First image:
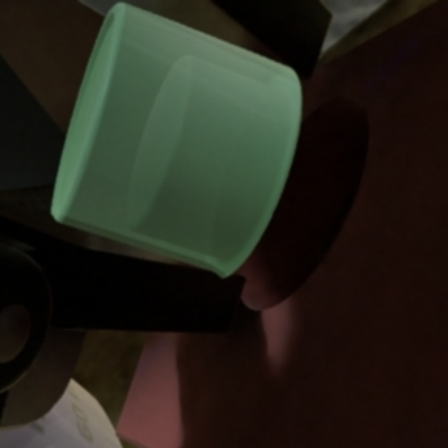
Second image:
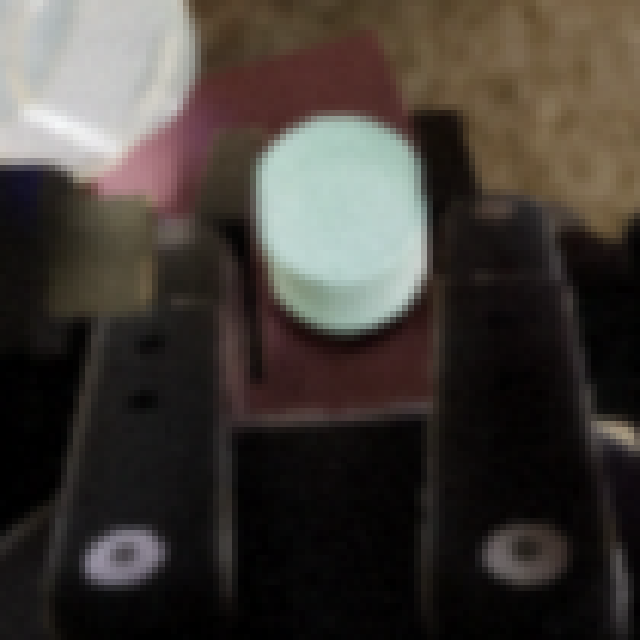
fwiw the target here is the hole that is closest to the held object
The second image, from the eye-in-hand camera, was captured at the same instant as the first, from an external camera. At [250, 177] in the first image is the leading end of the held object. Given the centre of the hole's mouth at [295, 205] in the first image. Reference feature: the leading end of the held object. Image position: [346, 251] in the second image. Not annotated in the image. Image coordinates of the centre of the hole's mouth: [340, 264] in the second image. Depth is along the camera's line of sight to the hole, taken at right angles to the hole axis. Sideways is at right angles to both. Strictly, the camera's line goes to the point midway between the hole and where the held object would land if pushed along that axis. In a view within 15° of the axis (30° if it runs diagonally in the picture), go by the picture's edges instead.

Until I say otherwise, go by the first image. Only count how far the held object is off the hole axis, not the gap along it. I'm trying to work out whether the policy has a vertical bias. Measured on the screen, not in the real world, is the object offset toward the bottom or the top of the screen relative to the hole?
Top
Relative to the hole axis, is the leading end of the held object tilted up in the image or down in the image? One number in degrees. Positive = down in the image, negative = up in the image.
-5.3
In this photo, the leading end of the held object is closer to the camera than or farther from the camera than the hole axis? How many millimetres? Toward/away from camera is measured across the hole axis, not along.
closer, 0.2 mm
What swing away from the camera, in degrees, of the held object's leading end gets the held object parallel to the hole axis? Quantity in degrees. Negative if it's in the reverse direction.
2.9
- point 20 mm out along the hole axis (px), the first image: [144, 134]
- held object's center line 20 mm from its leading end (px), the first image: [85, 119]
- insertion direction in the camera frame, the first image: [0.89, 0.30, 0.34]
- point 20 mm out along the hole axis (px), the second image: [345, 218]
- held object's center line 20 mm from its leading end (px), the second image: [338, 196]
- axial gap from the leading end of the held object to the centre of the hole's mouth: 6.6 mm
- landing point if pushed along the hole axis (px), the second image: [344, 265]
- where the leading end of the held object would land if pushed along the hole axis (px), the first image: [298, 200]
